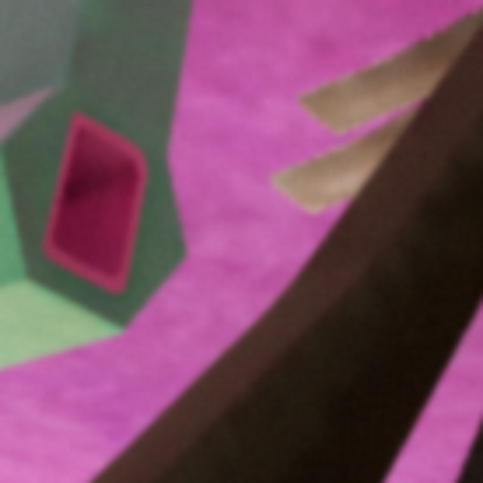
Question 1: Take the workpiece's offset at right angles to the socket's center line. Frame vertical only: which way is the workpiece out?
Toward the bottom
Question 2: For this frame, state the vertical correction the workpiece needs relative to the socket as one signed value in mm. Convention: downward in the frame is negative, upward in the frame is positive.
+2 mm
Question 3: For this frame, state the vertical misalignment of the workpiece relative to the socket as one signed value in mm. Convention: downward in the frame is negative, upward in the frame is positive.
-2 mm
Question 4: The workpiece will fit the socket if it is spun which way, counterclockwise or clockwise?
counterclockwise
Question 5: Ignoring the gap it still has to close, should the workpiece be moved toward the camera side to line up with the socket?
Yes
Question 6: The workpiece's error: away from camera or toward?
Away from the camera.
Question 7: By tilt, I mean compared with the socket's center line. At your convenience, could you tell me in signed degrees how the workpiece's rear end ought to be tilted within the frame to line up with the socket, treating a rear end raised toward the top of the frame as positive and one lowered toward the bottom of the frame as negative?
-6°
